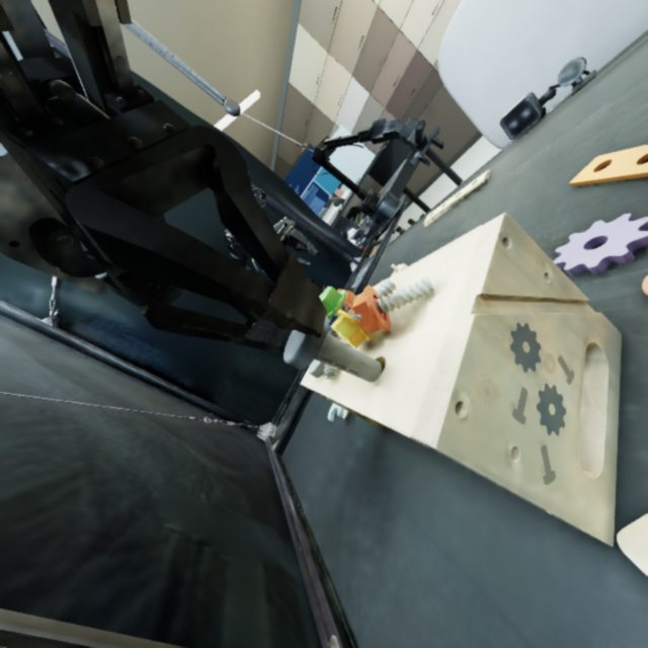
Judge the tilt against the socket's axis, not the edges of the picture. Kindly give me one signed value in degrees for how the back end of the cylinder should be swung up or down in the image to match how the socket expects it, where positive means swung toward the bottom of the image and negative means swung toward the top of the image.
-5°

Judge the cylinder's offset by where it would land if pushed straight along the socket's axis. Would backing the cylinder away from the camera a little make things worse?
No

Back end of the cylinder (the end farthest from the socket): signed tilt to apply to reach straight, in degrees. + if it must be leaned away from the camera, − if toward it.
7°

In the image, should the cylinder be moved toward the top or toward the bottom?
Top
